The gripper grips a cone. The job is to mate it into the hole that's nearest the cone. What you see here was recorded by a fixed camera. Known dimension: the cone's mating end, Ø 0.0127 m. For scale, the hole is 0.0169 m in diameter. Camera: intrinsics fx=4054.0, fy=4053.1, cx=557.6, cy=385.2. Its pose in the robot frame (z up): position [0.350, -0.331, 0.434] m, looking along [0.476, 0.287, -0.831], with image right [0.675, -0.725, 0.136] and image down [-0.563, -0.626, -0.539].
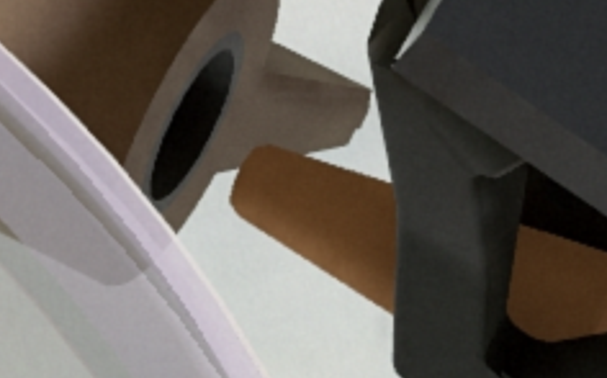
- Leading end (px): [243, 174]
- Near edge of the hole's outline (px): [173, 115]
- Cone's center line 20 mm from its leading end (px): [422, 259]
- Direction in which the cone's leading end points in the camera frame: [-0.89, -0.42, 0.17]
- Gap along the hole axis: 8.7 mm
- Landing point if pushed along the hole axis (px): [167, 136]
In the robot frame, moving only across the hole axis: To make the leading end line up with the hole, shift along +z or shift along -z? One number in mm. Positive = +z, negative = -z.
-4.6
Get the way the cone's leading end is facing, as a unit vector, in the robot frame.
[-0.28, 0.96, -0.03]
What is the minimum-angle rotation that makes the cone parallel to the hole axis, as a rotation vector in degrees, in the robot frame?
[2, 1, 0]
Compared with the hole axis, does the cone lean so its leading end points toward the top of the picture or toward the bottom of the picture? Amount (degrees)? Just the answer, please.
1.4° down
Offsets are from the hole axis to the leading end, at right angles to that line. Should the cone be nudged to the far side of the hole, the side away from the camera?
Yes
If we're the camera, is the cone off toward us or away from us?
toward us
